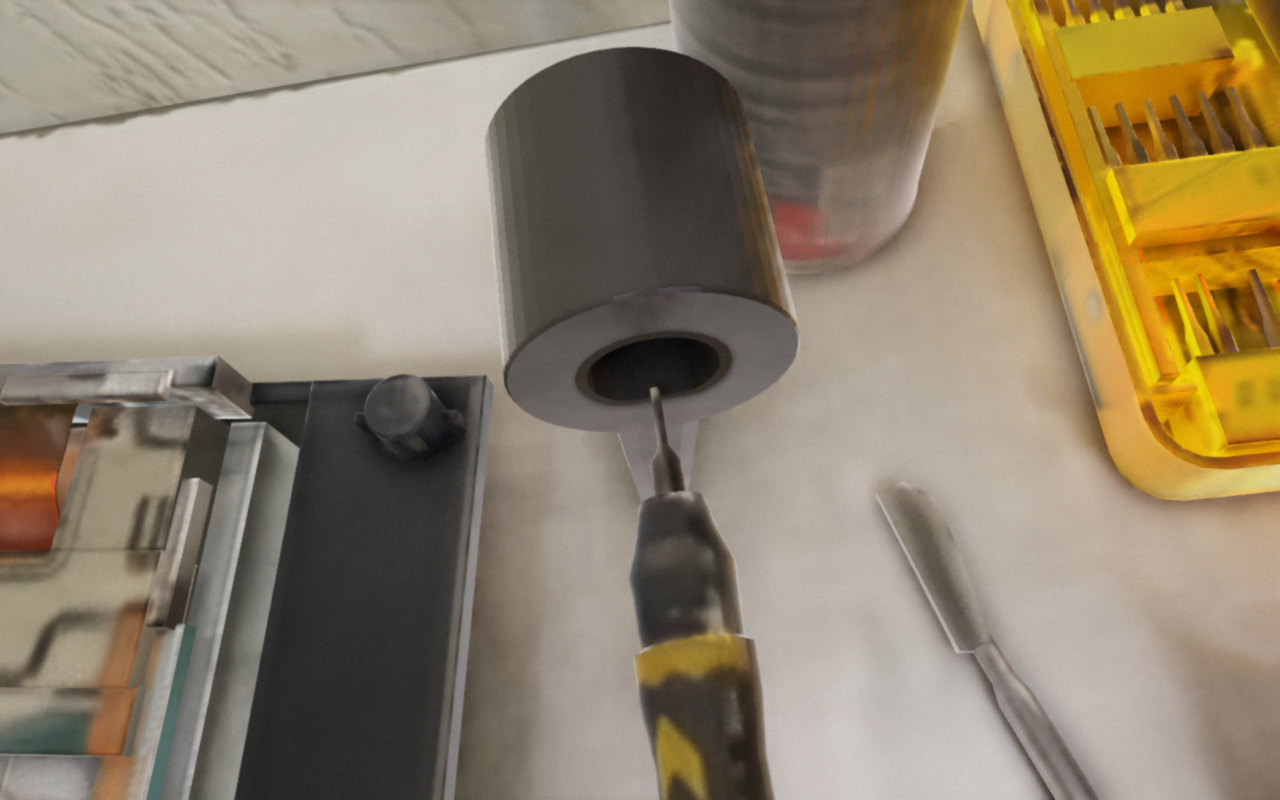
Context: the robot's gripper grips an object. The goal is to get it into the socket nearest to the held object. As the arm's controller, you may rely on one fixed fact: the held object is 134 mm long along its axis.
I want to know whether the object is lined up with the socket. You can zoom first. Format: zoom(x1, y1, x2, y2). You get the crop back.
zoom(300, 210, 830, 740)
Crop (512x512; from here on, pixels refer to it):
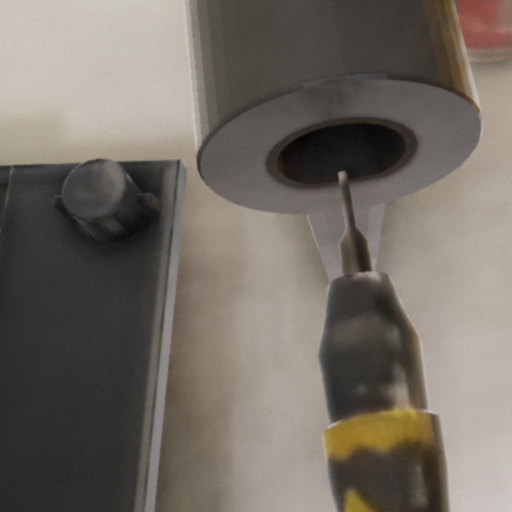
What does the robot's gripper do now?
Shift the object 0.0023 m toward the camera. Then guide it straight in.
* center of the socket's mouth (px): (341,156)
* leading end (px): (342,172)
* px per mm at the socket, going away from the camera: 3.1
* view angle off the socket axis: 64°
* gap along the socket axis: 0.0015 m
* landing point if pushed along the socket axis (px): (341,163)
